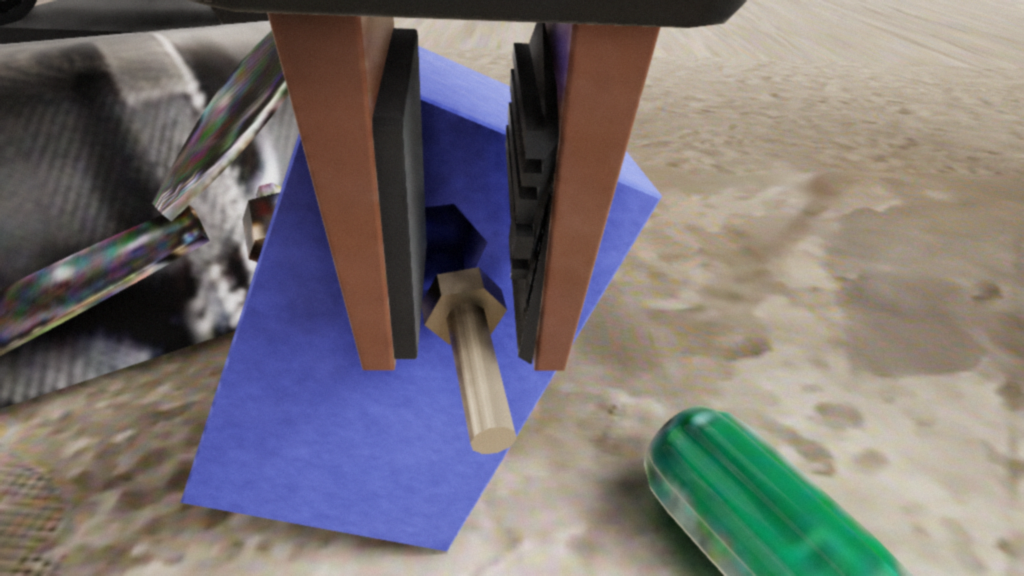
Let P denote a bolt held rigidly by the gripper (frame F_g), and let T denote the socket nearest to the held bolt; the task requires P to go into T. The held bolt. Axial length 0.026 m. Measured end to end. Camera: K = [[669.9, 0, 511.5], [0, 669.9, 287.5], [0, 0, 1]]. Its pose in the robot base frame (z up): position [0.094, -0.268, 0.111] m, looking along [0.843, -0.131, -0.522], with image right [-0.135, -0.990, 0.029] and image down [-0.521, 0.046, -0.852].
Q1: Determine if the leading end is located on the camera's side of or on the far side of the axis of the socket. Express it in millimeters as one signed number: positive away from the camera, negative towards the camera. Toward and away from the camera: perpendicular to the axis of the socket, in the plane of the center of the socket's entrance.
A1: 0.2
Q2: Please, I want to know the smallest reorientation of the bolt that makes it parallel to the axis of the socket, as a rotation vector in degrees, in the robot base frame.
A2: [0, 13, -5]
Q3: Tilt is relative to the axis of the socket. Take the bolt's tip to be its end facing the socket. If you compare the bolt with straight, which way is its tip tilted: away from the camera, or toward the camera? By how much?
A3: Toward the camera, 12.9 degrees
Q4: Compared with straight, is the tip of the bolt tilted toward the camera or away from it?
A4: The tip is tilted 12.9° toward the camera.
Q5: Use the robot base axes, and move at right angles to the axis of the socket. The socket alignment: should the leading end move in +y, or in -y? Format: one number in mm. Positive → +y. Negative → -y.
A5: 3.7
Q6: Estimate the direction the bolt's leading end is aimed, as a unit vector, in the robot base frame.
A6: [0.97, 0.08, 0.22]
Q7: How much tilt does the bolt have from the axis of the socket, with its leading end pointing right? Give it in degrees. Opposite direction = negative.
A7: -3.9
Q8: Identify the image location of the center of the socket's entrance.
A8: [433, 249]
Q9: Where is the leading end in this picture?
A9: [461, 296]
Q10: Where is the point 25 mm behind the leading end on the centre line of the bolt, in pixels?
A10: [492, 434]
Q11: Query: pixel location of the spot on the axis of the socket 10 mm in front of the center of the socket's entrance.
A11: [435, 278]
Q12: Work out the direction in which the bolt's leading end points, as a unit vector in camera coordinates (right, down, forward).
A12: [-0.21, -0.69, 0.70]
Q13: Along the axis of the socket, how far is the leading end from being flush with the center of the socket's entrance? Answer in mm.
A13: 15.7 mm
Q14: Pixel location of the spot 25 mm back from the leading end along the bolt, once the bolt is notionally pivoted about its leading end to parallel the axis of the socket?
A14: [476, 406]
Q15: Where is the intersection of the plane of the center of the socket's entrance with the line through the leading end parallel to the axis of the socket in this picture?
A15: [454, 247]
